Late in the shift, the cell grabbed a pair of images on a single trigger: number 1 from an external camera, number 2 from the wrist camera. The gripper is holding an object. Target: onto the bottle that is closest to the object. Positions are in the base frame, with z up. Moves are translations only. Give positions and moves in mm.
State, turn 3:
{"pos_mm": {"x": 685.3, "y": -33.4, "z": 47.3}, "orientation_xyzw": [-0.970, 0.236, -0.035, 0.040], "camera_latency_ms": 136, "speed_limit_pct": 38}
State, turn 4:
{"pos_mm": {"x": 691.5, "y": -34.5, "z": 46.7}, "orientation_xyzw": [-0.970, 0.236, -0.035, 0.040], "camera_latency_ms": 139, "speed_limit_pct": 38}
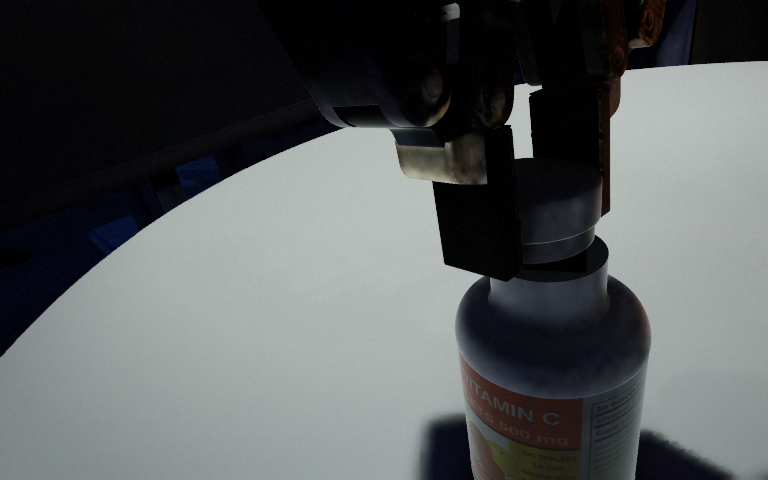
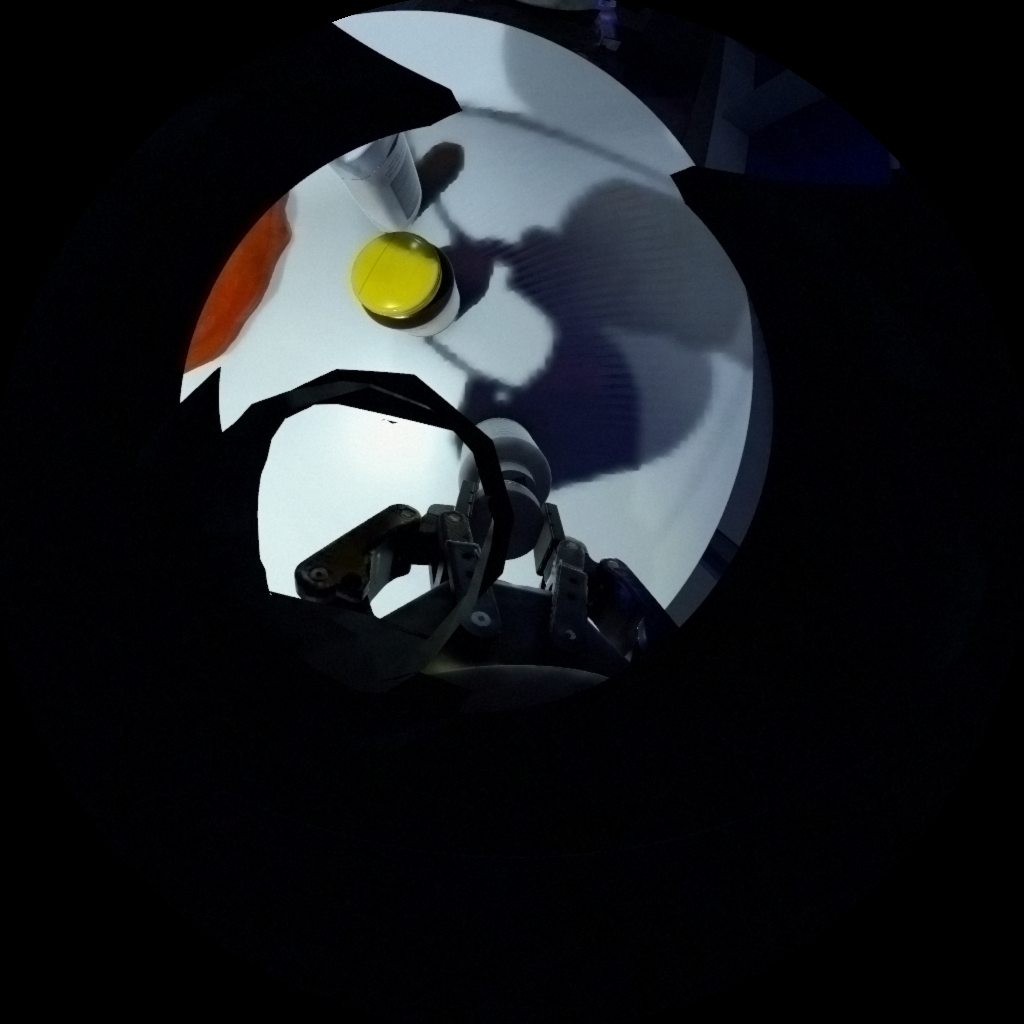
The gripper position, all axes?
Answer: {"x": 691.5, "y": -34.5, "z": 46.7}
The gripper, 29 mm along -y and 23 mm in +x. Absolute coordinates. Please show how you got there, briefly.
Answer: Now at {"x": 691.5, "y": -34.5, "z": 46.7}
Move by {"x": 23.0, "y": -29.0, "z": 0.0}
x: 691.5 + 23.0 = 714.5
y: -34.5 - 29.0 = -63.5
z: 46.7 + 0.0 = 46.7
So: {"x": 714.5, "y": -63.5, "z": 46.7}
